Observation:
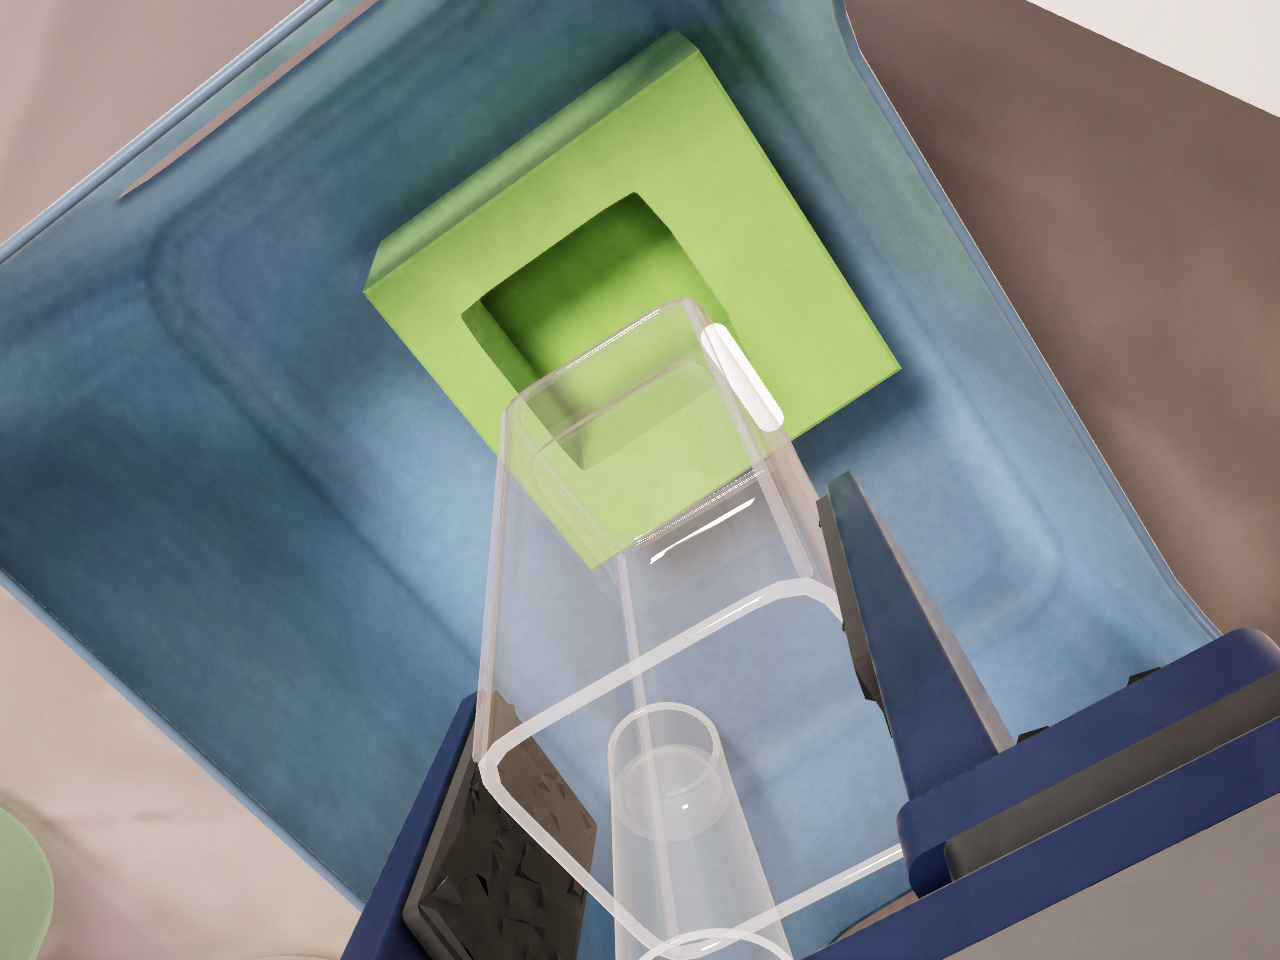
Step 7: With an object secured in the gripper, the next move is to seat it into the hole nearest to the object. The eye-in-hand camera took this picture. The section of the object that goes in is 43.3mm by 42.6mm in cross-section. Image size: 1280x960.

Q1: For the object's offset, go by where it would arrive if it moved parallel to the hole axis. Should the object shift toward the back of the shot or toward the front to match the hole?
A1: Toward the front
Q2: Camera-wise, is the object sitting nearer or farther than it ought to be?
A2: farther
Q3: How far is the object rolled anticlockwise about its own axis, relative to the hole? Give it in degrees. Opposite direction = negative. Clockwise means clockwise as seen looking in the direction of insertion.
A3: -1
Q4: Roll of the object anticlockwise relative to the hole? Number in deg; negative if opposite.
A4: -1
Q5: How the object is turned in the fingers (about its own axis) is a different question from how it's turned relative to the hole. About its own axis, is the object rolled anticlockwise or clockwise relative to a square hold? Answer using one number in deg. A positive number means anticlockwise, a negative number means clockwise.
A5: -1
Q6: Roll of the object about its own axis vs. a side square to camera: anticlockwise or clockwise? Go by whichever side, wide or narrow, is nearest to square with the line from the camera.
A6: Anticlockwise
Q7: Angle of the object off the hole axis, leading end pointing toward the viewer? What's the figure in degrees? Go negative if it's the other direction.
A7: 7
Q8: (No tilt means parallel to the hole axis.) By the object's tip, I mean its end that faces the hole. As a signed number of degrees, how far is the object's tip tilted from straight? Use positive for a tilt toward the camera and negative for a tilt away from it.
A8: +7°
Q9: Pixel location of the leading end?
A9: [650, 428]
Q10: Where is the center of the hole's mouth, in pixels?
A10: [609, 336]
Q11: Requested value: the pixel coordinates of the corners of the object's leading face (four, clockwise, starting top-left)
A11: [492, 405], [687, 282], [800, 450], [616, 558]
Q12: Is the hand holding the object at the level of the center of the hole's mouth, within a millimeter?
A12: No
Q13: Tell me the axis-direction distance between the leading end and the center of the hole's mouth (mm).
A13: 33.5 mm
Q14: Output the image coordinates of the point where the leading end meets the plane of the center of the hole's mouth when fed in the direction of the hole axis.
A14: [634, 367]
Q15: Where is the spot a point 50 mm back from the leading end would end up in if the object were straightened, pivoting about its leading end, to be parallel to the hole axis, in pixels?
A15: [684, 556]
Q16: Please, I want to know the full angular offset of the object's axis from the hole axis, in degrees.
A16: 7°
